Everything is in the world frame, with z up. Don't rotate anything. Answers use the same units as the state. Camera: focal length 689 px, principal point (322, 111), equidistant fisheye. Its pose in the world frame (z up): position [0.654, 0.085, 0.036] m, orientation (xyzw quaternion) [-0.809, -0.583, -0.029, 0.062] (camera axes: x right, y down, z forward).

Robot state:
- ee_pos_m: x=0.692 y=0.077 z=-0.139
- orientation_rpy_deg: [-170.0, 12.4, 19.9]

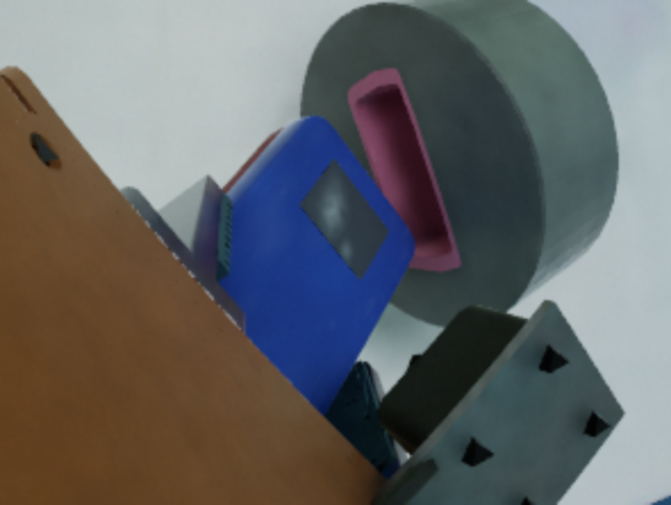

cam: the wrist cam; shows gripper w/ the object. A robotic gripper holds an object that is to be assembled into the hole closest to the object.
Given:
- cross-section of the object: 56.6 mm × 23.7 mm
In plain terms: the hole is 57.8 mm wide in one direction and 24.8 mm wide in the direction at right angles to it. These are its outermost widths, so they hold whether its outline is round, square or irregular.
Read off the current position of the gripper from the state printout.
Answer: x=0.692 y=0.077 z=-0.139
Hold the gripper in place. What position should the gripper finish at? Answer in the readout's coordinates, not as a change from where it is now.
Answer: x=0.692 y=0.077 z=-0.139
